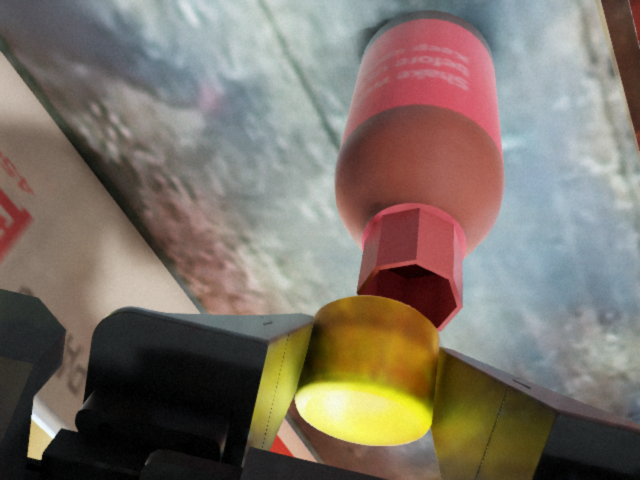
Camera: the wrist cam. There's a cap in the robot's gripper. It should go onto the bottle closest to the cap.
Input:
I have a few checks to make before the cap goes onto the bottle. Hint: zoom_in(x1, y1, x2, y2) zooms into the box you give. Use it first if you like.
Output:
zoom_in(220, 160, 520, 460)
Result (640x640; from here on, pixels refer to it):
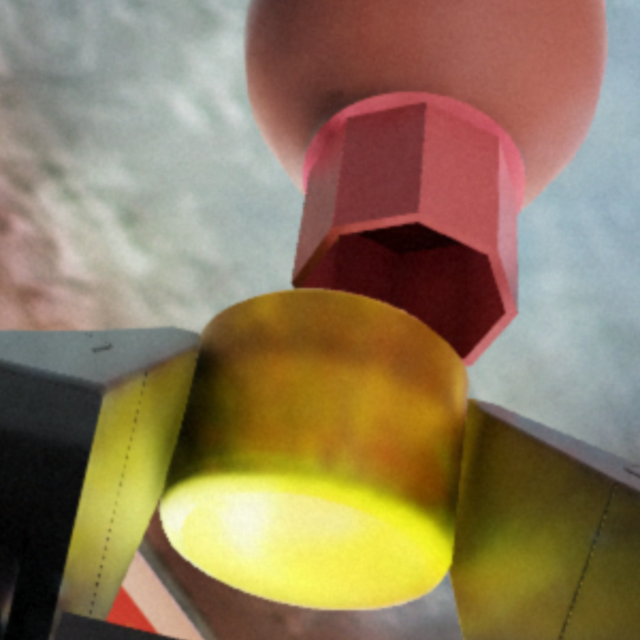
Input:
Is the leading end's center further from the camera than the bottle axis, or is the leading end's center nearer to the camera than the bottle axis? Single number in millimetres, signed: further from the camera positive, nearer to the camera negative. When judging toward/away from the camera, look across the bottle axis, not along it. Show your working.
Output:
Leading end at (333, 359), bottle at (403, 298)
Gap along the axis ≈ 8.0 mm
Pushed straight on, it lands at (338, 314)
Its miss has a component of 23.3 px further from the camera
Scale that way ≈ 5.68 px/mm
Offset = 23.3 / 5.68 = 4.1 mm
Answer: +4.1
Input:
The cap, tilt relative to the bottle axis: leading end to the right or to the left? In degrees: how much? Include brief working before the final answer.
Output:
Leading end at (333, 359)
20 mm back along its center line: (309, 502)
If it were straight, that would be at (318, 482)
The difference has a component of 7.6 px to the left
At about 8.63 px/mm, that's 7.6 / 8.63 = 0.9 mm
Its rear end leans asin(0.9 / 20) = 3° that way, so its leading end points to the right
Answer: 3° right
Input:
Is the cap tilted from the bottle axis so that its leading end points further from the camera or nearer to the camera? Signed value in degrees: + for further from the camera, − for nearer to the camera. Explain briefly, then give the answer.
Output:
Leading end at (333, 359)
20 mm back along its center line: (309, 502)
If it were straight, that would be at (318, 482)
The difference has a component of 23.6 px further from the camera
At about 5.6 px/mm, that's 23.6 / 5.6 = 4.2 mm
Its rear end leans asin(4.2 / 20) = 12° that way, so its leading end points nearer to the camera
Answer: -12
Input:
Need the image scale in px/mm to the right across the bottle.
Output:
7.9
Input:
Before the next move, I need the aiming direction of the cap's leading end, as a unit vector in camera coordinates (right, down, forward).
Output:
[0.19, -0.76, 0.62]
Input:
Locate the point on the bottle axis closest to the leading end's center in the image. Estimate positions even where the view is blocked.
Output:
(400, 342)
